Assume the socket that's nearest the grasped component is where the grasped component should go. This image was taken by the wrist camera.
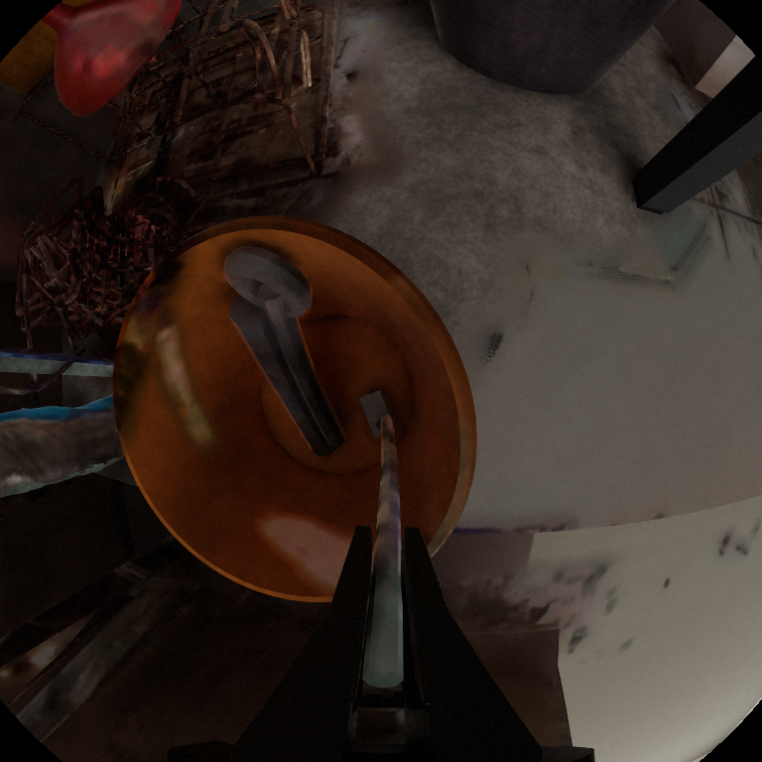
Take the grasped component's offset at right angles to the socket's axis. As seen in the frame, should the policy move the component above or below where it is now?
Below
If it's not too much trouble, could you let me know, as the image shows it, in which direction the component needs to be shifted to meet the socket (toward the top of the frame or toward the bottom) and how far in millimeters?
Toward the bottom of the frame, 5.1 mm
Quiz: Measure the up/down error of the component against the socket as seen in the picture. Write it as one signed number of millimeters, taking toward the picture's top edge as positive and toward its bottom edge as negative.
+5.1 mm
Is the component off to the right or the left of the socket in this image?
The right
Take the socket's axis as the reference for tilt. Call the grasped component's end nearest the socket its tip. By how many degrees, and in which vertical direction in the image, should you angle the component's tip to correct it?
7° down
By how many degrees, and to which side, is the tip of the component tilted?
7° to the left
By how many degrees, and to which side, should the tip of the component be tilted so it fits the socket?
7° to the right
